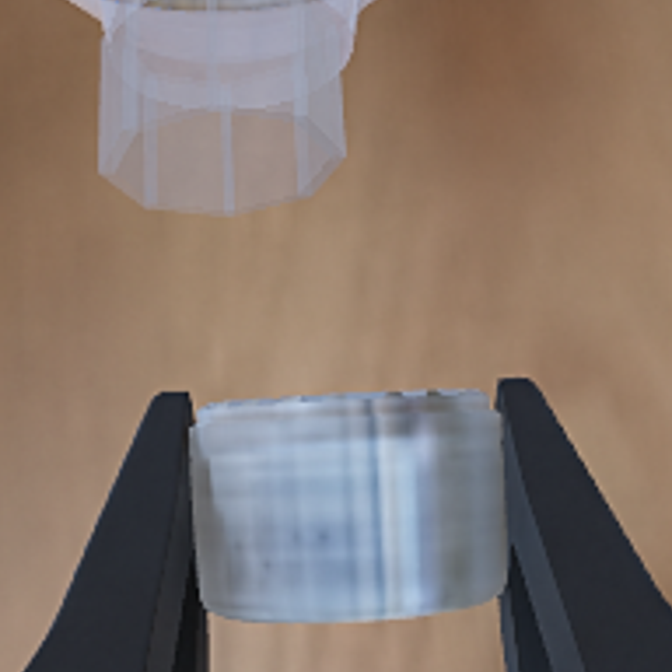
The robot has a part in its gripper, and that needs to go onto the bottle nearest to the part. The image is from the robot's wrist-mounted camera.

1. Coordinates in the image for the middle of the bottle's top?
(221, 164)

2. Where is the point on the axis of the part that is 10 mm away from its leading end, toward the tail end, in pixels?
(348, 505)

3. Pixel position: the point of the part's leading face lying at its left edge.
(197, 404)

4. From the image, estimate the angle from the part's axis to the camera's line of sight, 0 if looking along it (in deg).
88.5

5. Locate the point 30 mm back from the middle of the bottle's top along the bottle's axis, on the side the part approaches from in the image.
(234, 462)

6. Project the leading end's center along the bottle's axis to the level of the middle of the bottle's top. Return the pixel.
(327, 165)

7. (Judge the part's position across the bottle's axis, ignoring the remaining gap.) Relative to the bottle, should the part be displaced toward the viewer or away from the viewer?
Toward the viewer

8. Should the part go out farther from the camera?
No

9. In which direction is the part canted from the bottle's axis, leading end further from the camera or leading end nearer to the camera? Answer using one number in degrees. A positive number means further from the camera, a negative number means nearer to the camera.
-16.5
